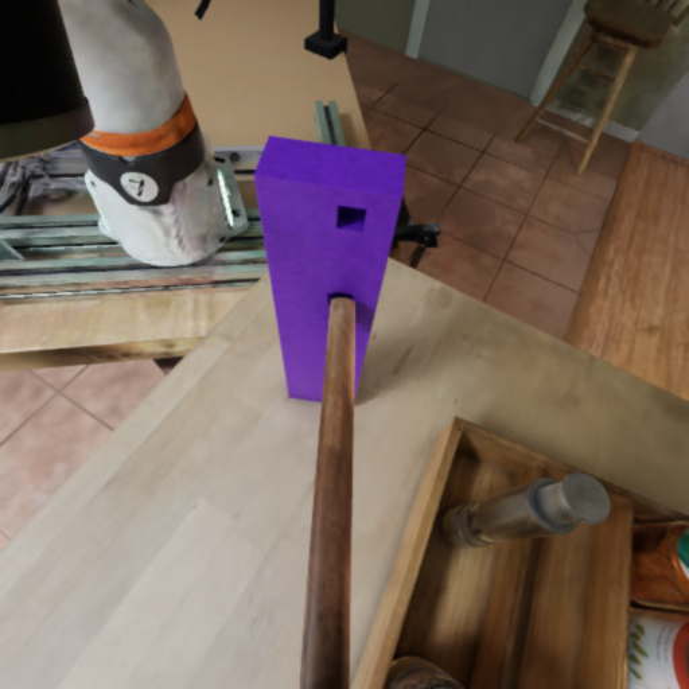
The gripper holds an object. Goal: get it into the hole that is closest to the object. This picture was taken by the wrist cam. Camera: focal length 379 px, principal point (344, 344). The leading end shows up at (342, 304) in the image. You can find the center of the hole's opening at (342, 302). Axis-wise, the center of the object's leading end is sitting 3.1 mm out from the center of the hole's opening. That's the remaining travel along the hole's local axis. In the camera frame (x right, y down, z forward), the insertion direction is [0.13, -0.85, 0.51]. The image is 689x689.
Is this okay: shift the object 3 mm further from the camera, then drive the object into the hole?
Not yet. Swing the object's rear end 5° to the left, pivoting on its leading end. Then make that move, and slide it straight in.
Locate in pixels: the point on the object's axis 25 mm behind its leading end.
(340, 344)
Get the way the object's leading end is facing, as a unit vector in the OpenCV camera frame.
[0.04, -0.86, 0.51]
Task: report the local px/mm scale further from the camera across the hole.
1.1
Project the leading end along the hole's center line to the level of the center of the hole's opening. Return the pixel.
(343, 300)
